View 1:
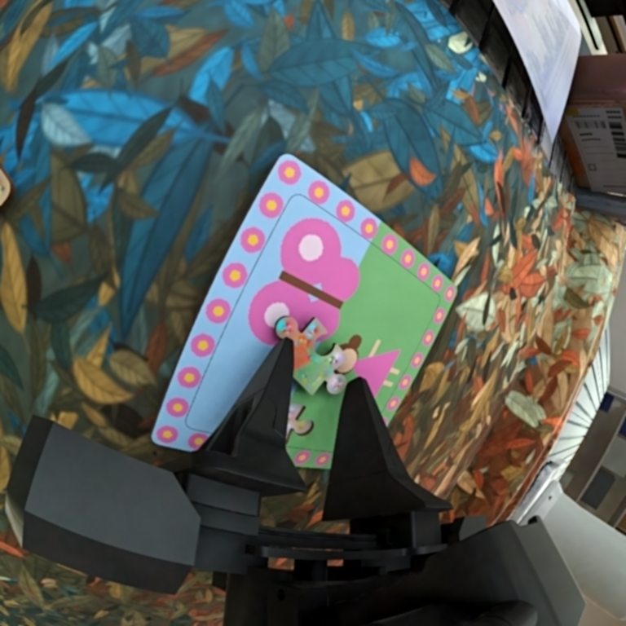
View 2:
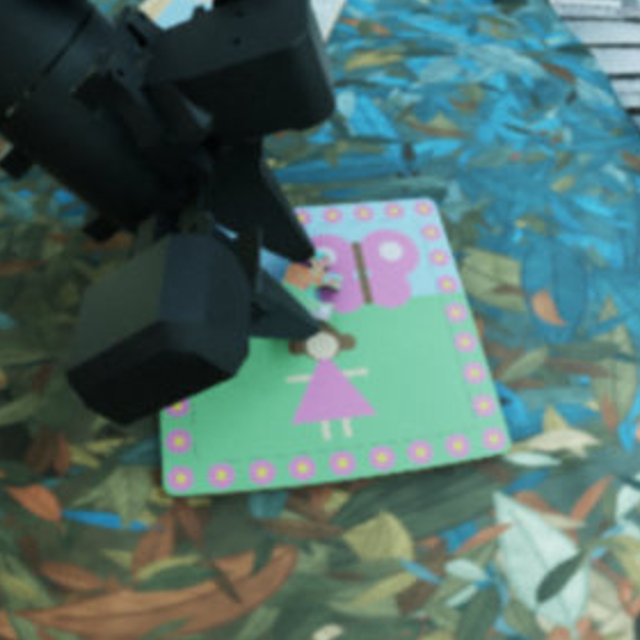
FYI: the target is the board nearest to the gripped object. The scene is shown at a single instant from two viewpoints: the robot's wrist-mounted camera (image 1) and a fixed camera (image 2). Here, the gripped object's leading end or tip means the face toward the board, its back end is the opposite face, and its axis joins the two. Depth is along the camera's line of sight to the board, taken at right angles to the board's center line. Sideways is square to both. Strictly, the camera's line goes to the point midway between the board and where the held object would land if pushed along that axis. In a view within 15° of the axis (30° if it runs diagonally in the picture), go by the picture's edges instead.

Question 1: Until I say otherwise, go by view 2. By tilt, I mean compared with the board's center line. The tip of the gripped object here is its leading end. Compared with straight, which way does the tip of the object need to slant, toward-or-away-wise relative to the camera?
Away from the camera
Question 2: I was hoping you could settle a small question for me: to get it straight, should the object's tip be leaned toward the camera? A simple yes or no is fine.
No
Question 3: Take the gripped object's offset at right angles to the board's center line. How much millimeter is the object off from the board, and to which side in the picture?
6.3 mm to the left
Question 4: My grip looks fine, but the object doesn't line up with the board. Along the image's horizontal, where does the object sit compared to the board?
To the left of it.
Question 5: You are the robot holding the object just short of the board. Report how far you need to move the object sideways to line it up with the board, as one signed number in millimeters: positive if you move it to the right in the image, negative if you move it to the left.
+6.3 mm
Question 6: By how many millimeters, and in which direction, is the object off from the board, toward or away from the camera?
14.7 mm away from the camera
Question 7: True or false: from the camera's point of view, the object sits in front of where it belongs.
False
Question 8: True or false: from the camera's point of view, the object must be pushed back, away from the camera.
False
